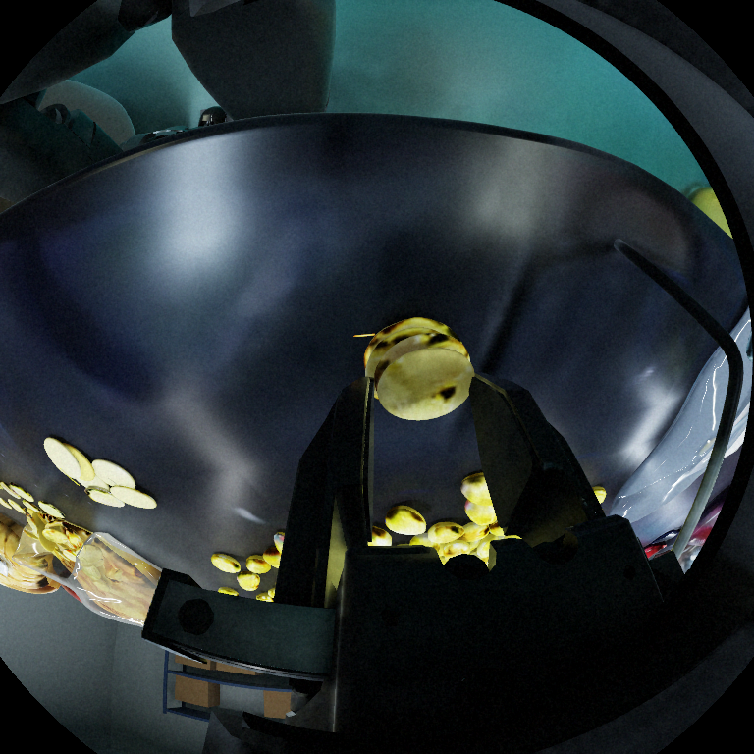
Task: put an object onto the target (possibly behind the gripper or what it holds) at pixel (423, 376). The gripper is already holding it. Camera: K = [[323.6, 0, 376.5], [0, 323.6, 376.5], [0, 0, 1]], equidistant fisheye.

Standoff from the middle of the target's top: 3 mm

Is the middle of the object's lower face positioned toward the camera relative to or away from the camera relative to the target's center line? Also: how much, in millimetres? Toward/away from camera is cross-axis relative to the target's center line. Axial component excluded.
0 mm
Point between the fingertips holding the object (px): (424, 379)
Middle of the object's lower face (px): (425, 383)
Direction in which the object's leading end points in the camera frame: [-0.10, -0.70, 0.71]
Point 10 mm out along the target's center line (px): (430, 397)

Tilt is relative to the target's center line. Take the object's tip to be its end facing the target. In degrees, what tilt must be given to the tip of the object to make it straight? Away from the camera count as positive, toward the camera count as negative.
+4°

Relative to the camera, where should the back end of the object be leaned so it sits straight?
Toward the camera
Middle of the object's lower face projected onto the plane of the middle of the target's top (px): (424, 377)
